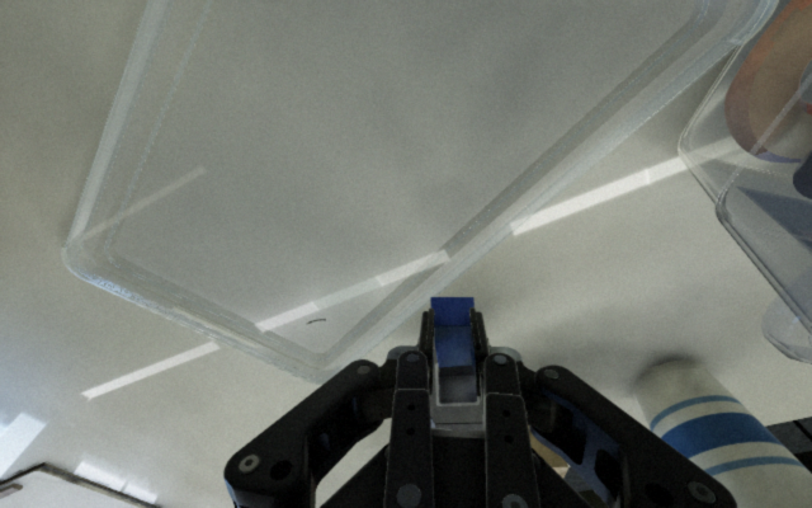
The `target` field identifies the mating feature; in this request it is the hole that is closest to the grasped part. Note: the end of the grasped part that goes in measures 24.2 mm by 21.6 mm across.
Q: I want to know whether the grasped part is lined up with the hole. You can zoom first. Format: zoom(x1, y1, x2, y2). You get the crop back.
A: zoom(370, 300, 540, 470)
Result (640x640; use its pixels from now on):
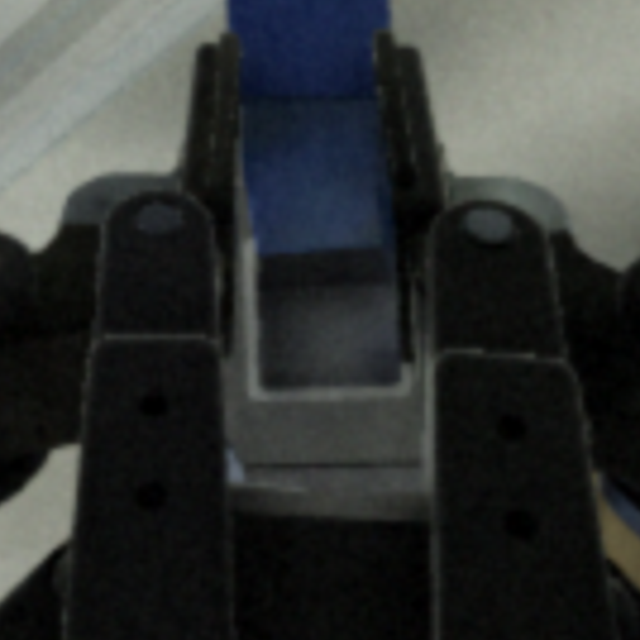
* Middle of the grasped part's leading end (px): (321, 196)
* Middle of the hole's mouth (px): (329, 312)
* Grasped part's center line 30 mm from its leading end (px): (309, 28)
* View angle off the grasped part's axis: 48°
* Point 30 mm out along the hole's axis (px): (323, 195)
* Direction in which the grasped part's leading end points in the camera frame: [0.11, 0.89, 0.44]
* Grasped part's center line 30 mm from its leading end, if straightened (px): (313, 51)
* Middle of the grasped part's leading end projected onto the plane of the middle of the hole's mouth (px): (328, 340)
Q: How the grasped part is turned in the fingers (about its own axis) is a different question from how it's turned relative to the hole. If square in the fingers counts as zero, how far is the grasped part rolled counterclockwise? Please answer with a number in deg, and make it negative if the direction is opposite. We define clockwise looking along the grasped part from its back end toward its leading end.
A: 4
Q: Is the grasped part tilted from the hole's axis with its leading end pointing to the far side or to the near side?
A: Near side
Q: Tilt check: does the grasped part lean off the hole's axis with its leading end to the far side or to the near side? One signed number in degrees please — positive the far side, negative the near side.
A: -9
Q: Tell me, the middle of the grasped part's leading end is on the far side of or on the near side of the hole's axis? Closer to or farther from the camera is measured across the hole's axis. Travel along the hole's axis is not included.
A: Near side
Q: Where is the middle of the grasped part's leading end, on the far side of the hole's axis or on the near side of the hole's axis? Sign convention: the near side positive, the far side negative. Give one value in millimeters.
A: 5.1
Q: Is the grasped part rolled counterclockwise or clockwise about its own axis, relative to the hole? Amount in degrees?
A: Counterclockwise, 1°
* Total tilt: 9°
